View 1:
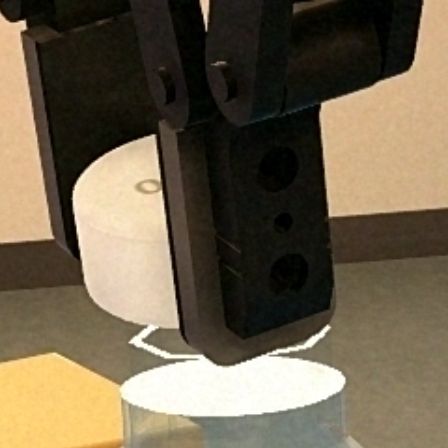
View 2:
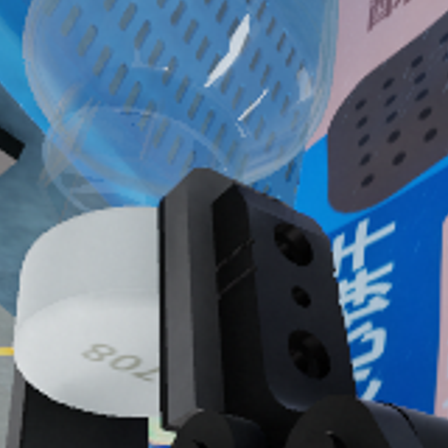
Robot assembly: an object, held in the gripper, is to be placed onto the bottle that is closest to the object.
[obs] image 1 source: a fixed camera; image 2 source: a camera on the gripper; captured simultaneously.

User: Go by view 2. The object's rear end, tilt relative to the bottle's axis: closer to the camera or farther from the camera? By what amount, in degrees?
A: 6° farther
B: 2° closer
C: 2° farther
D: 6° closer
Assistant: D
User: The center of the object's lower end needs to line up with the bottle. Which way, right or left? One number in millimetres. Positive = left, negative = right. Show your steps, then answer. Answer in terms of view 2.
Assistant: Leading end at [139, 275], bottle at [126, 214]
Gap along the axis ≈ 10.2 mm
Pushed straight on, it lands at [155, 222]
Its miss has a component of 30.0 px right
Scale that way ≈ 6.21 px/mm
Offset = 30.0 / 6.21 = 4.8 mm
Final answer: 4.8
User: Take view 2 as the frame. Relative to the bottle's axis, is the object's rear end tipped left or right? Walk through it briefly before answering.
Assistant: Leading end at [139, 275]
10 mm back along its center line: [138, 329]
If it were straight, that would be at [122, 330]
The difference has a component of 15.9 px right
At about 6.8 px/mm, that's 15.9 / 6.8 = 2.3 mm
Its rear end leans asin(2.3 / 10) = 13° that way, so its leading end points left
Final answer: right
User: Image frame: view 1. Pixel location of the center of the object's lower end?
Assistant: [206, 274]
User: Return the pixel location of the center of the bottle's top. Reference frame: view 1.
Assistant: [229, 334]
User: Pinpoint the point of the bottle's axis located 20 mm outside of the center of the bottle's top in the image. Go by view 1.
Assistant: [223, 203]
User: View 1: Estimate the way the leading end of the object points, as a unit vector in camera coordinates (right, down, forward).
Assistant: [0.12, 0.86, 0.50]
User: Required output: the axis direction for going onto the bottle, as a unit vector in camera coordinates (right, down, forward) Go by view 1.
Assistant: [0.06, 0.96, 0.28]
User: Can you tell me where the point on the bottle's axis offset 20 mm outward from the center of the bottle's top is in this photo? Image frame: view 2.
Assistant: [91, 318]
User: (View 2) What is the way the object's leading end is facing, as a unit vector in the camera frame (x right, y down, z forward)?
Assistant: [-0.02, -0.62, 0.79]
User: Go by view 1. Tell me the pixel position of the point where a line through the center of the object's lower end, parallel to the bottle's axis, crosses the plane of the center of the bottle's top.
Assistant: [209, 341]
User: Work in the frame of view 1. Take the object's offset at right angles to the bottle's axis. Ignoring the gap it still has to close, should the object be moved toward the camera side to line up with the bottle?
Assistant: No
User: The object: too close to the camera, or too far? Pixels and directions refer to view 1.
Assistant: Too close
